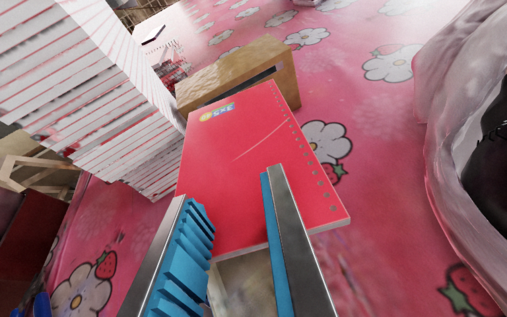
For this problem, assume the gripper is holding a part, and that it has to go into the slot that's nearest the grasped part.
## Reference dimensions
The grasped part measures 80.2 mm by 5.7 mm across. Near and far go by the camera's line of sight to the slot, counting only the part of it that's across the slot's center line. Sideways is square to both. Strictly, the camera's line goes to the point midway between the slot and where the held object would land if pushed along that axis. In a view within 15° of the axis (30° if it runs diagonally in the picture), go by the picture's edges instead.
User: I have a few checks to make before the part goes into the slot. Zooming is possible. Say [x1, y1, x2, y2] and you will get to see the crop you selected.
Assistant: [70, 0, 360, 290]
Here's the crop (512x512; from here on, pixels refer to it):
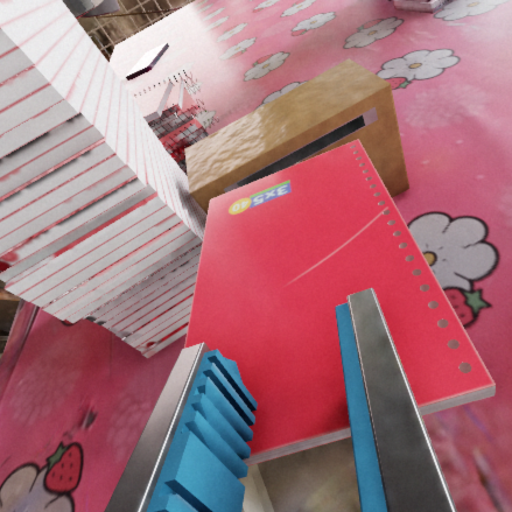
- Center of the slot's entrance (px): (301, 154)
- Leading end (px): (284, 175)
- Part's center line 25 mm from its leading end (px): (287, 201)
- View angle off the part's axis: 27.1°
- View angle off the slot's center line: 28.2°
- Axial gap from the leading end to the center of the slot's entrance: 0.027 m
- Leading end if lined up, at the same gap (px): (315, 175)
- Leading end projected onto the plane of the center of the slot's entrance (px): (272, 153)
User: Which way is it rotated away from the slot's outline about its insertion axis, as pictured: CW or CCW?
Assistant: CW
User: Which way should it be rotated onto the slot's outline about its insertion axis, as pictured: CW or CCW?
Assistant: CCW
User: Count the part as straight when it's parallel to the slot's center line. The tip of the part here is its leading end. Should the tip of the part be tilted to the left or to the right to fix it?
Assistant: The tip should be tilted to the left.
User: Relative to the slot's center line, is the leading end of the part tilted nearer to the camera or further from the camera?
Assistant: Further
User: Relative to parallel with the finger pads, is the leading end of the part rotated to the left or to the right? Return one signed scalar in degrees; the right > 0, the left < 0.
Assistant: -1.0
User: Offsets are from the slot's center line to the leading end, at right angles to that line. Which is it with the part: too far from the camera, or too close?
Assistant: Too close to the camera, 10 mm.
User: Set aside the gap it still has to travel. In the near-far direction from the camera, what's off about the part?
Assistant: It's too near the camera.
